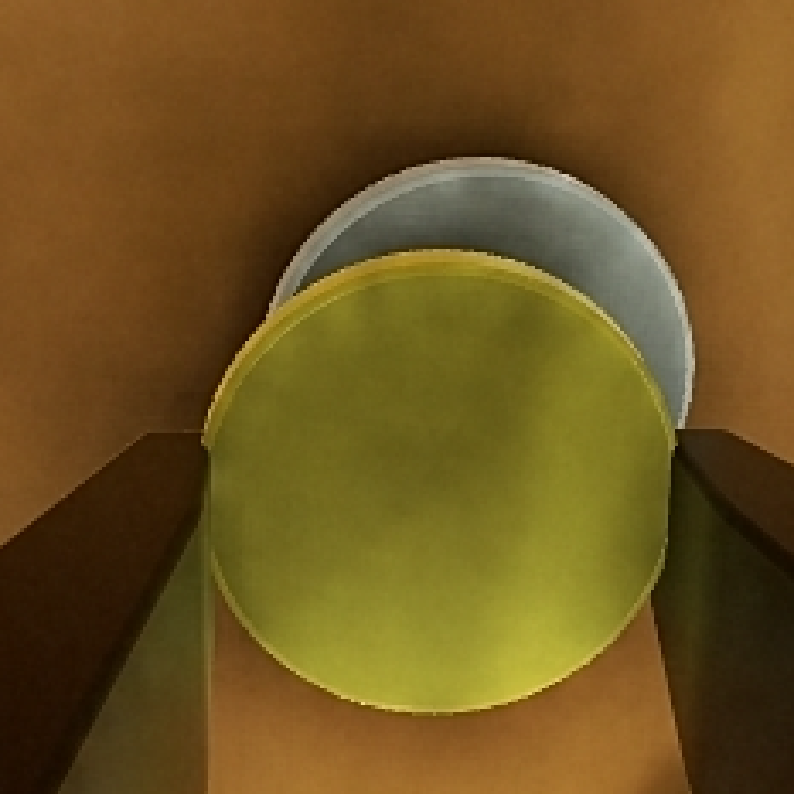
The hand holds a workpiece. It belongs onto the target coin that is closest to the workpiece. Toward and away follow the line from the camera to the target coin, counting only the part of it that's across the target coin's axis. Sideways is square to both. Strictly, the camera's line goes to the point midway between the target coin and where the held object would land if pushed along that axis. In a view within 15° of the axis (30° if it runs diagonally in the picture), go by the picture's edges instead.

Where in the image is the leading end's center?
(435, 474)
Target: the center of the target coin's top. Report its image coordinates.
(480, 382)
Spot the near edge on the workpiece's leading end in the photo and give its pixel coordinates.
(340, 267)
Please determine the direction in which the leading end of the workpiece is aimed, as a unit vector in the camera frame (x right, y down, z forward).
[-0.02, -0.26, 0.96]
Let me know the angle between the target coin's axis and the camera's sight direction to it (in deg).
21
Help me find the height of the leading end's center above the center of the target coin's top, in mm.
8.6
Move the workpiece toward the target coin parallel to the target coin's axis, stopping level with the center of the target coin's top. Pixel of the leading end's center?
(416, 426)
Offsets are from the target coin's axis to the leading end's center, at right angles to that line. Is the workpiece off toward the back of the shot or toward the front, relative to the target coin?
Toward the back
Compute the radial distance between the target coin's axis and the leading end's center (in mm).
5.1
